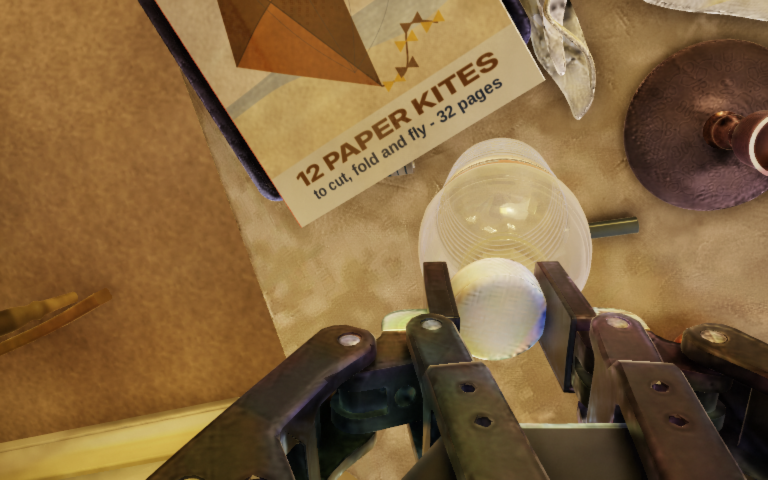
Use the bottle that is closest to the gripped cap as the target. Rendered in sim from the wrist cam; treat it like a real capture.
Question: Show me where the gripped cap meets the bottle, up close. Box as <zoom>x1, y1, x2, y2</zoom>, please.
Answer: <zoom>440, 170, 650, 380</zoom>
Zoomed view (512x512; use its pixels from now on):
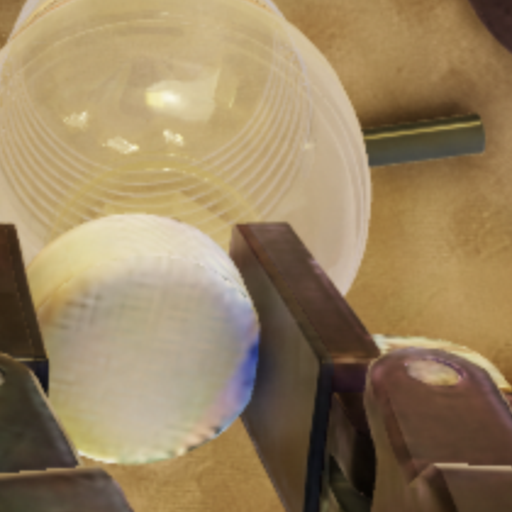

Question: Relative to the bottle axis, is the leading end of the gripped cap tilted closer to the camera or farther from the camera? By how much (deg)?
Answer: 10° closer

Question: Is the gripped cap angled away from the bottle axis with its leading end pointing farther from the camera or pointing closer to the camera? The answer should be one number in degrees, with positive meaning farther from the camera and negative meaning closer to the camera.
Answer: -10

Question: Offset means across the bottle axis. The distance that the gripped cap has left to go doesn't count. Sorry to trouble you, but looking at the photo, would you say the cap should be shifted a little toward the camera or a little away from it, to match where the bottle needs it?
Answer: toward

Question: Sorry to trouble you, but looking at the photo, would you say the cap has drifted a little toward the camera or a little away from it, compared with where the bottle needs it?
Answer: away

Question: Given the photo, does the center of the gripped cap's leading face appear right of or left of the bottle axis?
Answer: Left

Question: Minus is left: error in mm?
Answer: -3.8 mm

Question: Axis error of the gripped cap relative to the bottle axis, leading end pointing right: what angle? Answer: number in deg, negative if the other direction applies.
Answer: -10

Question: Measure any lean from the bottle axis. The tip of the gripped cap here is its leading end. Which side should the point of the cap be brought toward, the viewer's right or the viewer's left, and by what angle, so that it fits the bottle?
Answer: The viewer's right, 10°

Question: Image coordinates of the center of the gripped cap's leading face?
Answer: [126, 320]

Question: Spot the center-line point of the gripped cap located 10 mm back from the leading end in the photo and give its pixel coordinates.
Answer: [140, 364]

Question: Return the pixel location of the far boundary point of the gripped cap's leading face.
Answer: [125, 420]

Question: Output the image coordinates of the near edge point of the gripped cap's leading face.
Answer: [126, 212]

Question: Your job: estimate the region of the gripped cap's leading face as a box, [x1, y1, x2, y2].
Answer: [6, 212, 246, 420]

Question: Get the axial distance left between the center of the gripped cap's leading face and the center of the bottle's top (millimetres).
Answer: 6.4

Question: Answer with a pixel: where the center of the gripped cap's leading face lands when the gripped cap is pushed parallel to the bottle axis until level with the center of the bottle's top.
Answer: [126, 302]

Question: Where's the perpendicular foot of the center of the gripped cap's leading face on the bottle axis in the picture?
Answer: [158, 314]

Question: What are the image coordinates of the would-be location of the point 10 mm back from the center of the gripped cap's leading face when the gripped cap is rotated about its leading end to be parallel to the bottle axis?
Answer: [125, 351]
